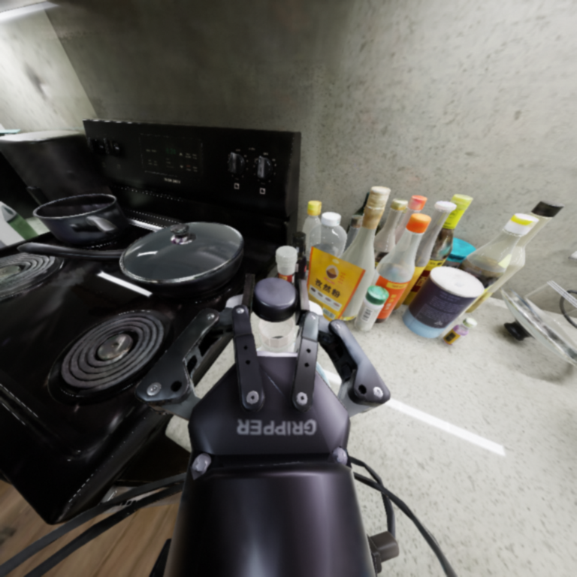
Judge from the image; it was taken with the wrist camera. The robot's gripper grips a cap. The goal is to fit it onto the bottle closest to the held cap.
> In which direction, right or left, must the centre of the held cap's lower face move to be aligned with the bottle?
right

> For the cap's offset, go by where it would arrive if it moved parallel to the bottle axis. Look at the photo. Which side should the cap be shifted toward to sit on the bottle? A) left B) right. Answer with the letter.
B

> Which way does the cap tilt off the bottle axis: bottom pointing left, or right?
left

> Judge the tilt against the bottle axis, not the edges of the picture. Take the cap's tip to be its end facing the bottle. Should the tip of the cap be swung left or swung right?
It should be swung right.

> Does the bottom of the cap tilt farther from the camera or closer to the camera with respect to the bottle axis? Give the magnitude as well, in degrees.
closer, 1°

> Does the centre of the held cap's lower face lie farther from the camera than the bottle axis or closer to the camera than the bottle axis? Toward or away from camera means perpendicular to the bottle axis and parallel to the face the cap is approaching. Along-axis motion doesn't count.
farther

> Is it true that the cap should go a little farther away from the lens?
No

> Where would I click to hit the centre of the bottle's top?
(276, 324)

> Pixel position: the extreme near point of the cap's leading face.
(274, 322)

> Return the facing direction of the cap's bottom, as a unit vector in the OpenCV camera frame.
[-0.18, 0.73, 0.65]

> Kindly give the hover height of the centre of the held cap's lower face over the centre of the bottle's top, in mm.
23.9 mm

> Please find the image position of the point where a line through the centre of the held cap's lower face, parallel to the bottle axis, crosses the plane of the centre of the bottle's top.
(274, 320)
